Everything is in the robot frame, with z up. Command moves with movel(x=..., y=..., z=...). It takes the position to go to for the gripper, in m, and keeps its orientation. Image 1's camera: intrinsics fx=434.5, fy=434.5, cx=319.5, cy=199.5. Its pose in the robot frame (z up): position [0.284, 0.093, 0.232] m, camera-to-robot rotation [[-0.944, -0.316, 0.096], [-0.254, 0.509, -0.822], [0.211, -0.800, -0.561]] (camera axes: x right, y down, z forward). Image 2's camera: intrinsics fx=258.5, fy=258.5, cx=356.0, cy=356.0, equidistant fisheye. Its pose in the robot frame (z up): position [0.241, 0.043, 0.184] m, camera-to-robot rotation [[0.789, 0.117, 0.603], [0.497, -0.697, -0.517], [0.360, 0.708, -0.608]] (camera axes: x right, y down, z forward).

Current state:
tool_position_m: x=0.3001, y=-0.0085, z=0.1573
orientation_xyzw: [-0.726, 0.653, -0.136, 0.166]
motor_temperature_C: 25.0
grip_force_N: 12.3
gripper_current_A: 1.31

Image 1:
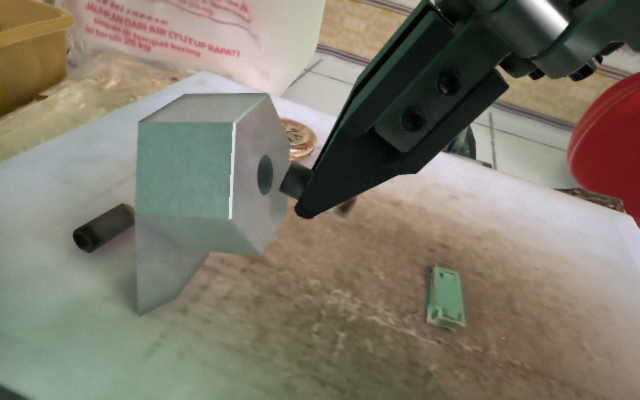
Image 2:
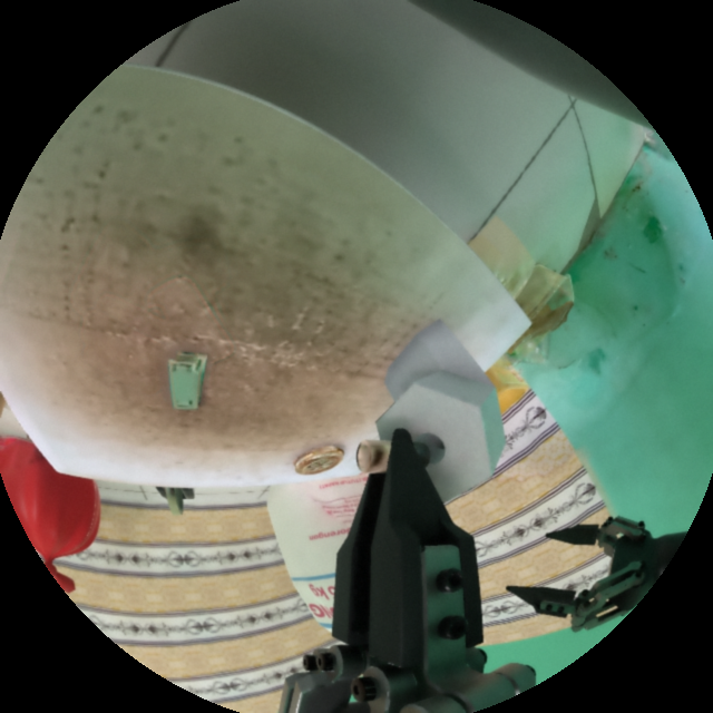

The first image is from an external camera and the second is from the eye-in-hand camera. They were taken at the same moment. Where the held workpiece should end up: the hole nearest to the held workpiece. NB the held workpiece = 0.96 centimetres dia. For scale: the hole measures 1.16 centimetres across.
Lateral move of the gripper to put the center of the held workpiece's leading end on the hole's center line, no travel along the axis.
movel(x=0.3001, y=-0.0082, z=0.1574)
